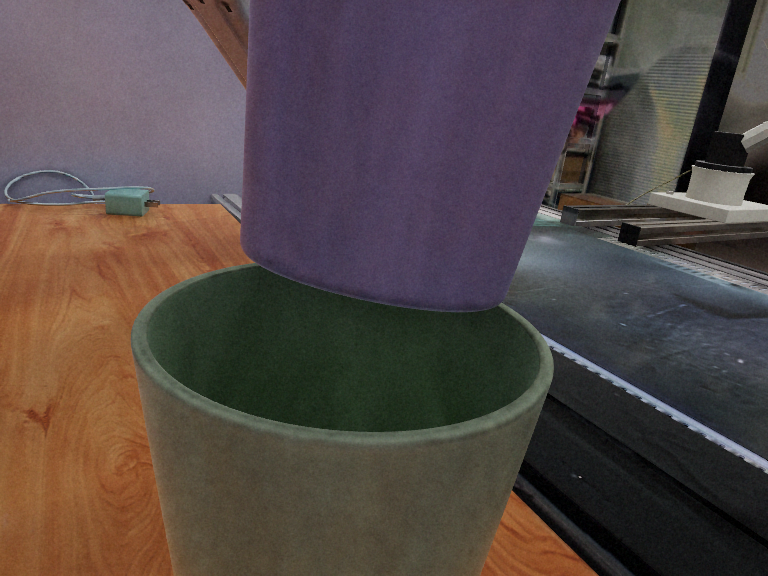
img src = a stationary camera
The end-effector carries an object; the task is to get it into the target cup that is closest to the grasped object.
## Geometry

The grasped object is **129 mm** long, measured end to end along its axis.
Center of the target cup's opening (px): (349, 320)
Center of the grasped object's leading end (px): (372, 273)
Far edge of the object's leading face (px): (371, 252)
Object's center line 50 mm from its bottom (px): (420, 47)
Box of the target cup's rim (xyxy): [151, 262, 539, 430]
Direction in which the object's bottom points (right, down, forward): [-0.21, 0.96, 0.21]
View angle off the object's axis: 79.0°
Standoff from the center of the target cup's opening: 8.0 mm
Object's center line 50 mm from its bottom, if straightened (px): (396, 38)
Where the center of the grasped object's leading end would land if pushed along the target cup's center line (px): (369, 305)

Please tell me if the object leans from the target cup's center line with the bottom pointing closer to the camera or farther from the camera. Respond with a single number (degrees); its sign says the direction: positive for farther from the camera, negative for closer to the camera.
-7.1

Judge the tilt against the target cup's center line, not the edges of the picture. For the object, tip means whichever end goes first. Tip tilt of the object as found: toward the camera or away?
As found, the tip is tilted 7.1° toward the camera.

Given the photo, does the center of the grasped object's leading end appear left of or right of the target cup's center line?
Right

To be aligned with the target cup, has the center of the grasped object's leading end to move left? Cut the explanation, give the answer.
Yes

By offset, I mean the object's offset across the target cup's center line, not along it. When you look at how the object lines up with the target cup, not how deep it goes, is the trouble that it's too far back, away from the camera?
Yes

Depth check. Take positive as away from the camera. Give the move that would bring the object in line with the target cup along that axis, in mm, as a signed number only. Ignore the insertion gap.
-10.0

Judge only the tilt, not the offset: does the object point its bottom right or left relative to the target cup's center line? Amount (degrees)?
Left, 6.0°

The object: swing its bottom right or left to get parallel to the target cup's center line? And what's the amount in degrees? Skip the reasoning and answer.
Right, 6.0°
